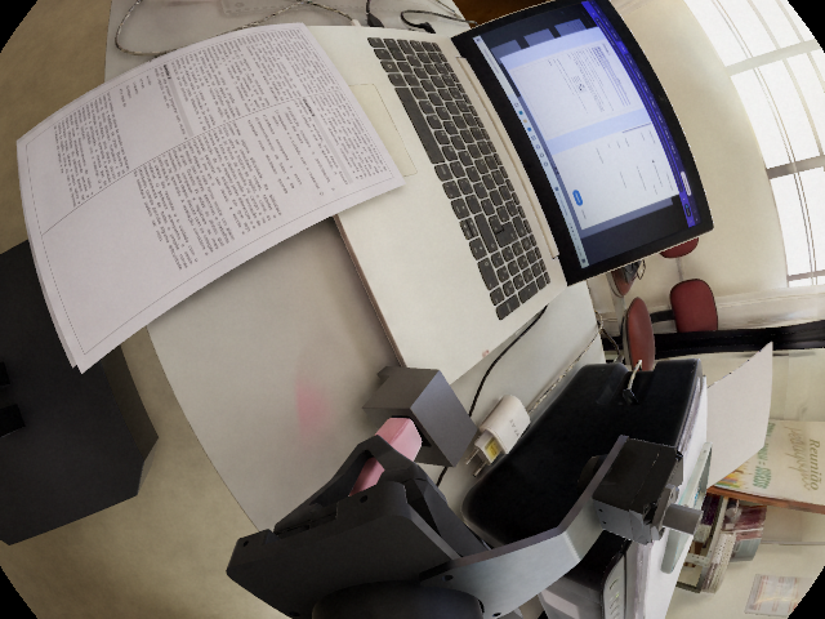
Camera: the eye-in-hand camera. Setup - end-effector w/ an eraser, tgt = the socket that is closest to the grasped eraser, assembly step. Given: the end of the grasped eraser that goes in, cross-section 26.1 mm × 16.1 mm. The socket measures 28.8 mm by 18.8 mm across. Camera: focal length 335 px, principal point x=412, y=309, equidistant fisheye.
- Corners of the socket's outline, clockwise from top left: x=389, y=415, x=409, y=415, x=433, y=447, x=413, y=445
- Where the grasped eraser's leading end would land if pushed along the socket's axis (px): x=410, y=423
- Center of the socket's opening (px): x=411, y=431
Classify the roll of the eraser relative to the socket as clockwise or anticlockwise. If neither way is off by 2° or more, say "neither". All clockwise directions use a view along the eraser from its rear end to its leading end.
Clockwise
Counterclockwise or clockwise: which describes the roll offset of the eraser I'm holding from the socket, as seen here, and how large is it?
Clockwise, 10°.
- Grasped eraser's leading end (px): x=407, y=428
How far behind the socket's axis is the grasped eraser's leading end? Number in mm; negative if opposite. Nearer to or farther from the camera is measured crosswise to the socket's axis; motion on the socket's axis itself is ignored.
-8.0
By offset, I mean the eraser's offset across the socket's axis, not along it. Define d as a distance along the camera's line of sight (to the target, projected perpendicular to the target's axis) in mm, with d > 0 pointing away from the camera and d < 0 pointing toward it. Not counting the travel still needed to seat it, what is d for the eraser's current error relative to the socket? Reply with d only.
-8.0
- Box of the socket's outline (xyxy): [389, 415, 433, 447]
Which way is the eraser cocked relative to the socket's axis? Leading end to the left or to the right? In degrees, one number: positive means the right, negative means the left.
-4
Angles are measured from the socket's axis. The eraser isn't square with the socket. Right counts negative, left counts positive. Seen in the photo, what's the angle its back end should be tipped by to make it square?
4°
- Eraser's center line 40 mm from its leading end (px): x=374, y=478
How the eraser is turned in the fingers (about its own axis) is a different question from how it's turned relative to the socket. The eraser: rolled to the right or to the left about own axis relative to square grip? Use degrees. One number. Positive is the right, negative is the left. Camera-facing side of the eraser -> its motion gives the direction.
10
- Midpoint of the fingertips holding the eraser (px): x=382, y=457
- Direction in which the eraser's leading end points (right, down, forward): [0.43, -0.47, 0.77]
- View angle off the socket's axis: 64°
